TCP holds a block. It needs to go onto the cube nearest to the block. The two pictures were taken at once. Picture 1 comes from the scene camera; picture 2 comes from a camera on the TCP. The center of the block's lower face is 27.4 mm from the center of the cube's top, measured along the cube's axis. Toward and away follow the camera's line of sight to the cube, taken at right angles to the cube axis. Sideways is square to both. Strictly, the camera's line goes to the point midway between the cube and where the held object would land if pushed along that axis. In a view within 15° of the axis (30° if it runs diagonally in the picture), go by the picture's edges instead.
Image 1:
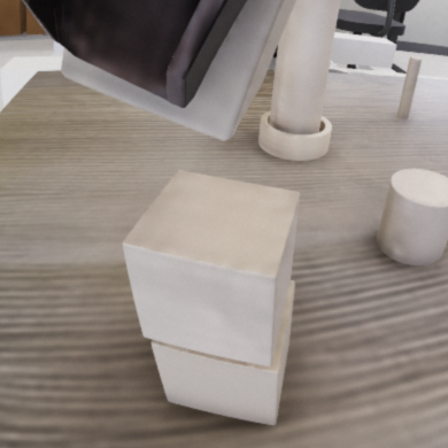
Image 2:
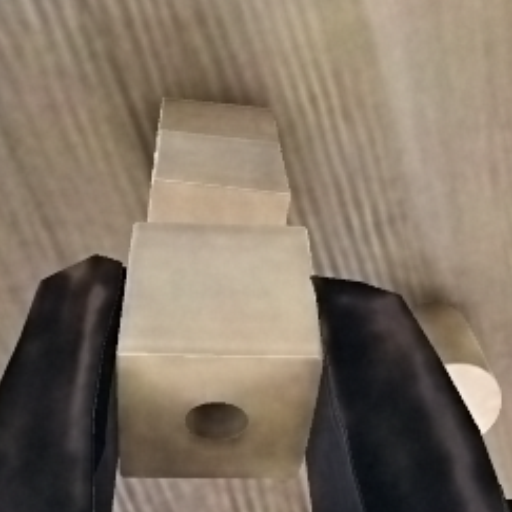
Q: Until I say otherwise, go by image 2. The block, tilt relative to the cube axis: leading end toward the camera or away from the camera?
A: toward

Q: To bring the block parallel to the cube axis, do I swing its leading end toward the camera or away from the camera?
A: away

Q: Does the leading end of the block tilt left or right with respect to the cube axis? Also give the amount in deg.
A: right, 1°

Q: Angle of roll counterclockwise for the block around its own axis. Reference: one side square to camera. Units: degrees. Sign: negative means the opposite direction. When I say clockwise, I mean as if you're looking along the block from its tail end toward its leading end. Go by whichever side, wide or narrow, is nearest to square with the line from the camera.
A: -4

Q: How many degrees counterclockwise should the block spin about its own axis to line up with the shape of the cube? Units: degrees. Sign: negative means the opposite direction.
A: -4

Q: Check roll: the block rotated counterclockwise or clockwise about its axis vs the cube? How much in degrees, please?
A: counterclockwise, 4°

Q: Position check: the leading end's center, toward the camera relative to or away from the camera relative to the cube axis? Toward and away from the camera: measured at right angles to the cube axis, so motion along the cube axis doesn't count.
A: toward

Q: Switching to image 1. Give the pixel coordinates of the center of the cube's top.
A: (218, 214)

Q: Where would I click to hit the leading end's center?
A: (169, 79)

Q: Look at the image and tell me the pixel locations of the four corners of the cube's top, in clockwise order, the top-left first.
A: (177, 167), (301, 190), (278, 277), (119, 241)

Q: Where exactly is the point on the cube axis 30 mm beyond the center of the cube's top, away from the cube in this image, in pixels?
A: (223, 70)

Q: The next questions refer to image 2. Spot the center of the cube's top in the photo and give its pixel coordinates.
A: (213, 250)

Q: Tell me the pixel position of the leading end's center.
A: (215, 283)

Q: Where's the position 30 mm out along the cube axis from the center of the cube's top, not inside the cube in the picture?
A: (215, 338)

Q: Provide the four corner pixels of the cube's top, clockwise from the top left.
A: (152, 179), (292, 193), (270, 316), (137, 305)

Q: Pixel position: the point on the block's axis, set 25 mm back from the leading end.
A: (214, 408)

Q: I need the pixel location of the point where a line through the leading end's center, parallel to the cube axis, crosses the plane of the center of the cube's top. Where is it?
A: (213, 210)

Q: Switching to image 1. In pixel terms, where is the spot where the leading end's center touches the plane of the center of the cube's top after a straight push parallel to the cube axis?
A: (172, 208)
